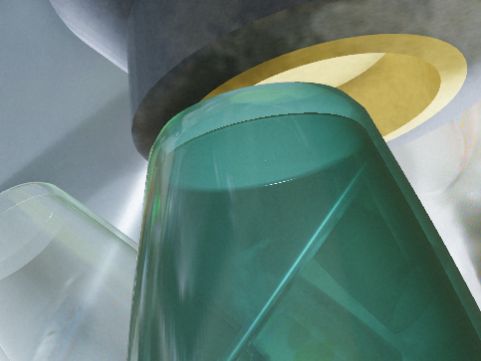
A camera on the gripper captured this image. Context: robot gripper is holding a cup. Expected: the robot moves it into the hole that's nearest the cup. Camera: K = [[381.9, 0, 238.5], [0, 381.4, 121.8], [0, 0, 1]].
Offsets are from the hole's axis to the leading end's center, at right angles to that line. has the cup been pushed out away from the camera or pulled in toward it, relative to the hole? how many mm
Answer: pulled in toward the camera, 7.7 mm
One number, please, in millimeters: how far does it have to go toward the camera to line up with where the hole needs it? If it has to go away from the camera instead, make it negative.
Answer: -7.7 mm
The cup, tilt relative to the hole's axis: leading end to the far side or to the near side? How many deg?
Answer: Near side, 1 degree
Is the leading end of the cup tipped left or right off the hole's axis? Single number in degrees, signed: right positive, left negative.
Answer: 0
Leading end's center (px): (256, 132)
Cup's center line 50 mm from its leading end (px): (296, 329)
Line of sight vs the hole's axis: 68 degrees
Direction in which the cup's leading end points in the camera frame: [-0.17, -0.90, 0.41]
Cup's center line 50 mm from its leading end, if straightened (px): (298, 329)
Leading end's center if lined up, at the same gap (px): (318, 127)
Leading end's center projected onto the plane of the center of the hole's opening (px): (255, 128)
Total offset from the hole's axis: 19.3 mm
